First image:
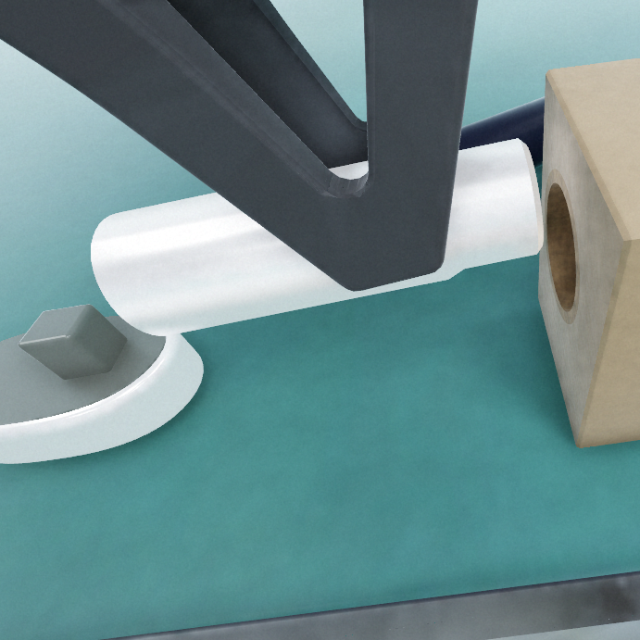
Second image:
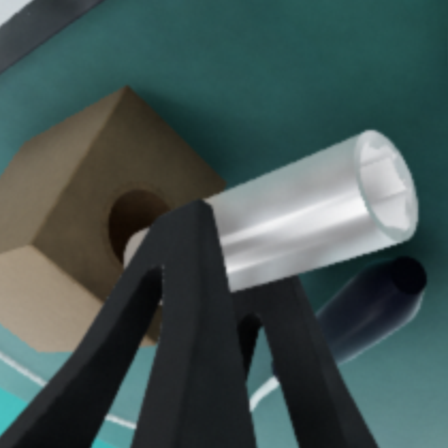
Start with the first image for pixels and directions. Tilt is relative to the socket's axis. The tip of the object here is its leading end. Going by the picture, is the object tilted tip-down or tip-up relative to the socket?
tip-up

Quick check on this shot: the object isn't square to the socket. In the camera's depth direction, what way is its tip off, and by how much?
Toward the camera, 1.7°

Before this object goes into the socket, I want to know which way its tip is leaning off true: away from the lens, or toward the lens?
Toward the lens

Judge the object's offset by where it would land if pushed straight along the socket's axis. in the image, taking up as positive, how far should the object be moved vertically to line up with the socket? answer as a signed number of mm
-8.9 mm

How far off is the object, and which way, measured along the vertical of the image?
8.9 mm toward the top

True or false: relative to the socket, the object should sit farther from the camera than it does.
True
